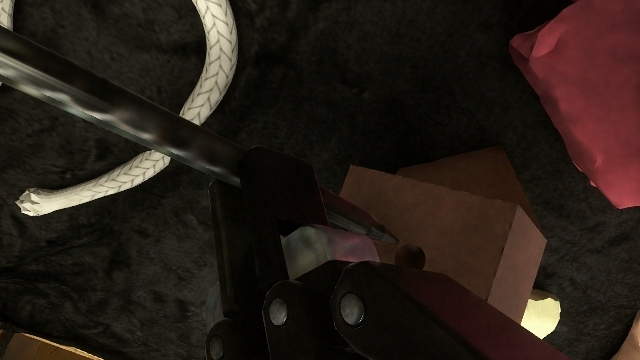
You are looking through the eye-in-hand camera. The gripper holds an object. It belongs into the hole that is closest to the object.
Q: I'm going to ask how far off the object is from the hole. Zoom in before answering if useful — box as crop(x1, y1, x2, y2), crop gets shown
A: crop(290, 160, 460, 330)
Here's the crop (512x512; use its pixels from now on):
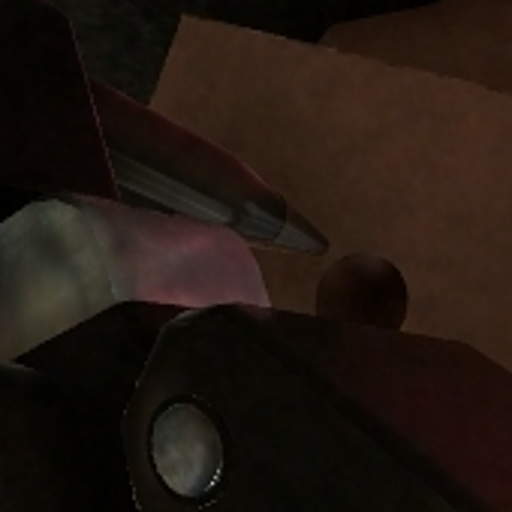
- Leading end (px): (322, 247)
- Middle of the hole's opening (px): (360, 301)
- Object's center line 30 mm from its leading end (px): (130, 155)
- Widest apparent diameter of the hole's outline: 100 px
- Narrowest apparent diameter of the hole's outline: 93 px
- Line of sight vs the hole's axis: 24.3°
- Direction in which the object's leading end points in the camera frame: [0.74, 0.38, 0.56]
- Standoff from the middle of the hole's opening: 15.7 mm
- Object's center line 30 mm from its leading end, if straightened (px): (193, 185)
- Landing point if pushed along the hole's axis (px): (375, 272)
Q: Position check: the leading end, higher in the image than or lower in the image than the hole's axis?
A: Higher
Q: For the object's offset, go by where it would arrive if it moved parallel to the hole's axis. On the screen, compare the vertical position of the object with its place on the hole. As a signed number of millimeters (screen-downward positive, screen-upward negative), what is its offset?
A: -3.9 mm
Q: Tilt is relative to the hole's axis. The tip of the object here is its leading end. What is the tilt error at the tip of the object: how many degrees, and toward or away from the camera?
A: 17.9° toward the camera
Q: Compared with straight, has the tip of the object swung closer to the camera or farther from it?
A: closer
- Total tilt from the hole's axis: 17.9°
